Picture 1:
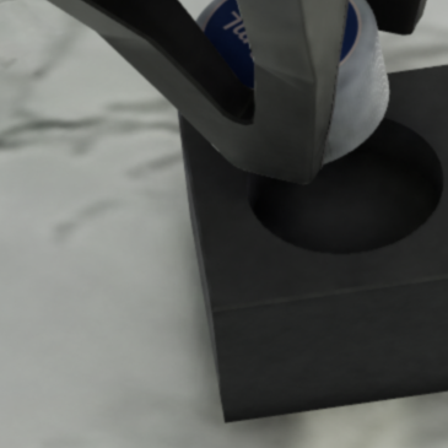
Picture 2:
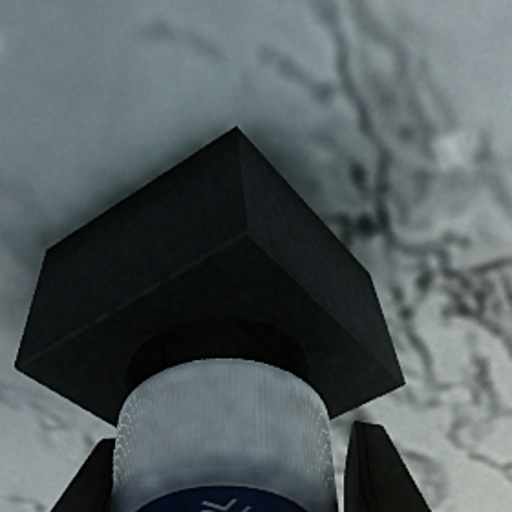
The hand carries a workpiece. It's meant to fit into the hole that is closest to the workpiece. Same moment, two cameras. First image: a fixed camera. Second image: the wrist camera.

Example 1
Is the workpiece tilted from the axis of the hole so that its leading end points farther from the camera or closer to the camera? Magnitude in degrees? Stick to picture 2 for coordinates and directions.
Farther, 4 degrees
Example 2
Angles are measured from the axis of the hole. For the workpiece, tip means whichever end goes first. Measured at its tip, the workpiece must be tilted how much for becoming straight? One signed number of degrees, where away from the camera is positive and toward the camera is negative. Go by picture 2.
-4°
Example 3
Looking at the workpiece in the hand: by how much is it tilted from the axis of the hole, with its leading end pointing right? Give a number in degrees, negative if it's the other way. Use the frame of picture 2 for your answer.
4
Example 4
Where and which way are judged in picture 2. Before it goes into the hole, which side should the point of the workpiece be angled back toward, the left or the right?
It should be angled back toward the left.
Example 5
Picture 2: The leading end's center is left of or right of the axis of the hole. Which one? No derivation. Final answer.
Right
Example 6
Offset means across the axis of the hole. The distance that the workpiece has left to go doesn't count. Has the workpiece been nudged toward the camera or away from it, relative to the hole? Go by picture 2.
Toward it
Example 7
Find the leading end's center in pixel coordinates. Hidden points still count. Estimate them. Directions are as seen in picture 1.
(293, 101)
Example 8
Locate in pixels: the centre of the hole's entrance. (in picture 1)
(344, 181)
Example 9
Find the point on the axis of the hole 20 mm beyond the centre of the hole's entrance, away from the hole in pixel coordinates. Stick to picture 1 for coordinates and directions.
(338, 92)
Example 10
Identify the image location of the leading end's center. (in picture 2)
(224, 427)
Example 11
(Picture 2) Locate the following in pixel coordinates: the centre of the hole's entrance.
(218, 378)
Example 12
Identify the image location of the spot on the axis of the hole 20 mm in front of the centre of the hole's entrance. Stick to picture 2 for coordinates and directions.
(223, 499)
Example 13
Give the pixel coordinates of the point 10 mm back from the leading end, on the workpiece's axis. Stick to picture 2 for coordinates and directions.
(222, 497)
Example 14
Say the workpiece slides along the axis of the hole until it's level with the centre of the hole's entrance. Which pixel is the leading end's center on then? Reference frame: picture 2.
(220, 346)
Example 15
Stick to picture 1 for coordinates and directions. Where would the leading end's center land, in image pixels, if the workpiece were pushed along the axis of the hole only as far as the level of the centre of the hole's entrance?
(298, 163)
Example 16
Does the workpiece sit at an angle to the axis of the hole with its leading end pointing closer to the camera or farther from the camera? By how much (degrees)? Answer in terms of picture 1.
Farther, 1 degree
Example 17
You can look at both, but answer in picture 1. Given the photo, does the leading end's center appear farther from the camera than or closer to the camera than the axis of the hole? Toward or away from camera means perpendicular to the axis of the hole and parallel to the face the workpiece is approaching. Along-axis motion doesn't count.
Farther
